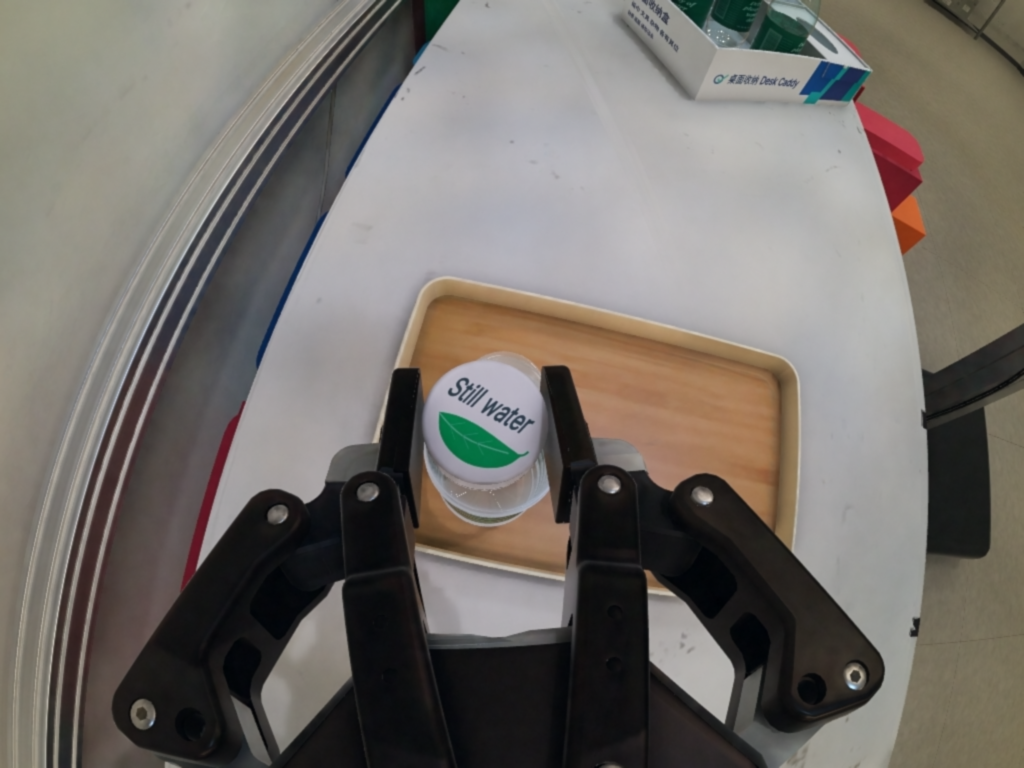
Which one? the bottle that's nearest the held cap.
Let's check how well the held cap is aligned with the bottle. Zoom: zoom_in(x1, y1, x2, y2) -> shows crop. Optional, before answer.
zoom_in(360, 240, 660, 540)
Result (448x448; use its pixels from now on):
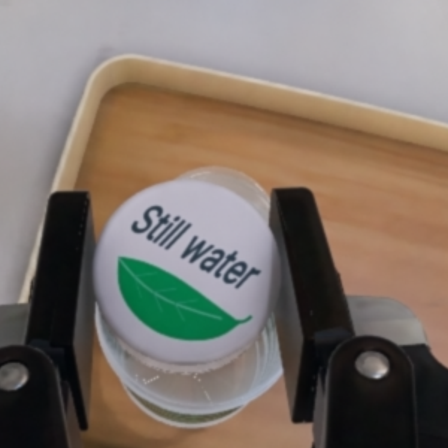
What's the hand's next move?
Tilt the held cap's upper end 3.9° to the far side, pivoting on its leading end. Shift the held cap 3.9 mm right and 14.6 mm to the far side. Then push it straight on.
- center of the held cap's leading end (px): [185, 285]
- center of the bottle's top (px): [215, 224]
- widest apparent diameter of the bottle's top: 129 px
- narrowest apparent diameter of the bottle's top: 121 px
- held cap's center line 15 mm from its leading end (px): [186, 269]
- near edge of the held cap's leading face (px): [172, 373]
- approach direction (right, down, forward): [-0.07, 0.33, 0.94]
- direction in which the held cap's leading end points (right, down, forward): [-0.07, 0.27, 0.96]
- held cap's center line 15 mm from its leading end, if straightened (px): [187, 263]
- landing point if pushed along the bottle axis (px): [184, 292]
